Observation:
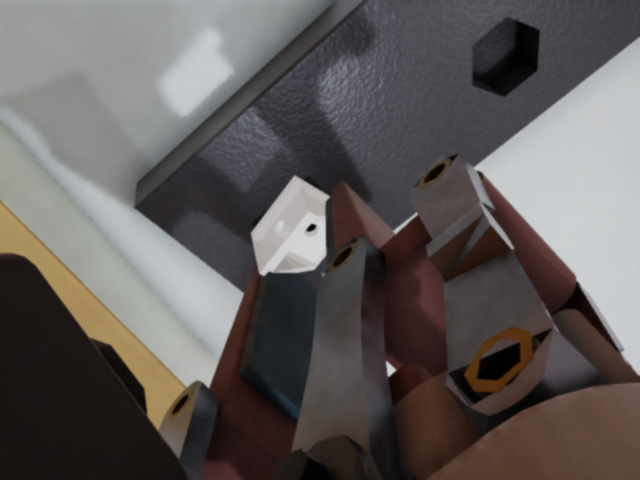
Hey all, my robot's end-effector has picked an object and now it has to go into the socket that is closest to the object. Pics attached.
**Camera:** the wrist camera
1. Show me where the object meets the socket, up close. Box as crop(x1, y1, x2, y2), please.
crop(170, 120, 370, 320)
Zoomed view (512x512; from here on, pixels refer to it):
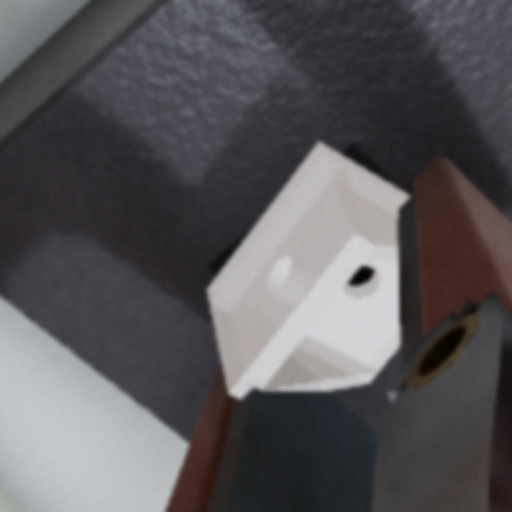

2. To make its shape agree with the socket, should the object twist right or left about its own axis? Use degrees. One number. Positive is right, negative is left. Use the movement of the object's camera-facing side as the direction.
13

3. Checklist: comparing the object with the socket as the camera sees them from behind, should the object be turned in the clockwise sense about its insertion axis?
Yes

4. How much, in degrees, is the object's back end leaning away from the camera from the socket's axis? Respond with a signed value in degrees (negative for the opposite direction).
0

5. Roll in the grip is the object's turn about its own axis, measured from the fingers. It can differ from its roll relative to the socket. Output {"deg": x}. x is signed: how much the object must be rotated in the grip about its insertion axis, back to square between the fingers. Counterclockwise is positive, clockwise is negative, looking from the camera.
{"deg": -9}

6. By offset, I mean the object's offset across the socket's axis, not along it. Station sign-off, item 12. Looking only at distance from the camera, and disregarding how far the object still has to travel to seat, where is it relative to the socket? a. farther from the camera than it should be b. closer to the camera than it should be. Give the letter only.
b
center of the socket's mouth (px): (344, 266)
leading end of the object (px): (342, 262)
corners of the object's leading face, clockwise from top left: (319, 141), (476, 235), (364, 370), (206, 289)
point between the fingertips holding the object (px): (394, 338)
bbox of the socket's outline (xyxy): [206, 141, 475, 379]
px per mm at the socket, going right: 8.8
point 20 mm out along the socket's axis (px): (380, 365)
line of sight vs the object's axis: 33 deg
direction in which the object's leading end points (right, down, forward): [-0.21, -0.53, 0.82]
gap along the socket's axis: 4.5 mm
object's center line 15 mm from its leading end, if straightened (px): (370, 336)
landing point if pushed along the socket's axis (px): (335, 242)
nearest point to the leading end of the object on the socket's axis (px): (351, 286)
